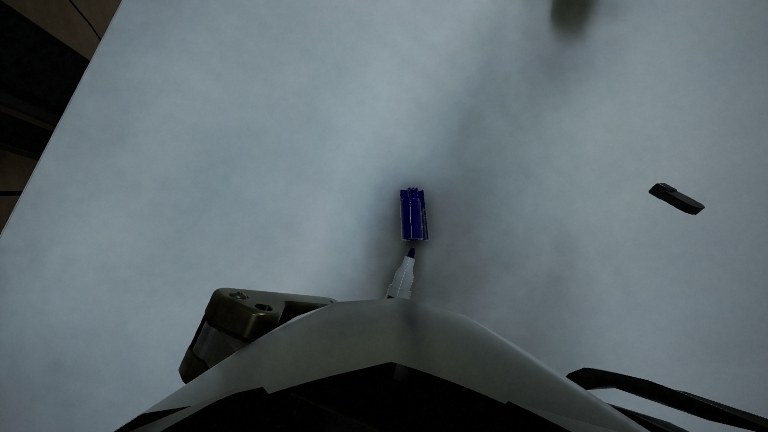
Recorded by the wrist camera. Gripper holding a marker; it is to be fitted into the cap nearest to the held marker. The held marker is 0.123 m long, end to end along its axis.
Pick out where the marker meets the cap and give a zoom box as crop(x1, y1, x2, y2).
crop(360, 210, 460, 310)
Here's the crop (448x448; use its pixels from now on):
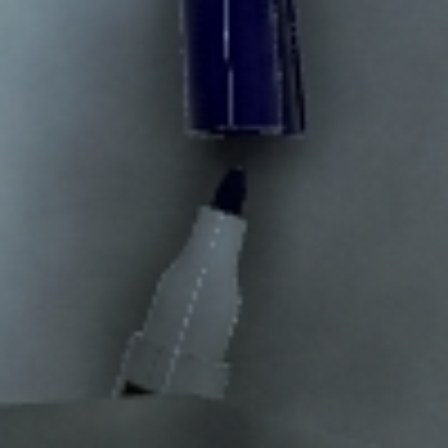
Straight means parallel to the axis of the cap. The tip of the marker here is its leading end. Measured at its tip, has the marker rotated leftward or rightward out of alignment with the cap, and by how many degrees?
Rightward, 21°
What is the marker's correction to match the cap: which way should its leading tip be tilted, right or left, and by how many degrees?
Left, 21 degrees
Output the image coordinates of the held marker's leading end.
(239, 167)
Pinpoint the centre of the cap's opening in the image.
(235, 132)
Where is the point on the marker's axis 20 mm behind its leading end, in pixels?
(199, 294)
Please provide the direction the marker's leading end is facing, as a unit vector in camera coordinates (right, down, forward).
[0.32, -0.93, 0.18]
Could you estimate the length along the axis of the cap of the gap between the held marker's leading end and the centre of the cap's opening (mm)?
6
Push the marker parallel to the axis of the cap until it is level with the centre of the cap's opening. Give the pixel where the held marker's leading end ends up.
(236, 127)
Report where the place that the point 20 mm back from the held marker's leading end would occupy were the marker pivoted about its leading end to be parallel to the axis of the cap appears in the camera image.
(247, 301)
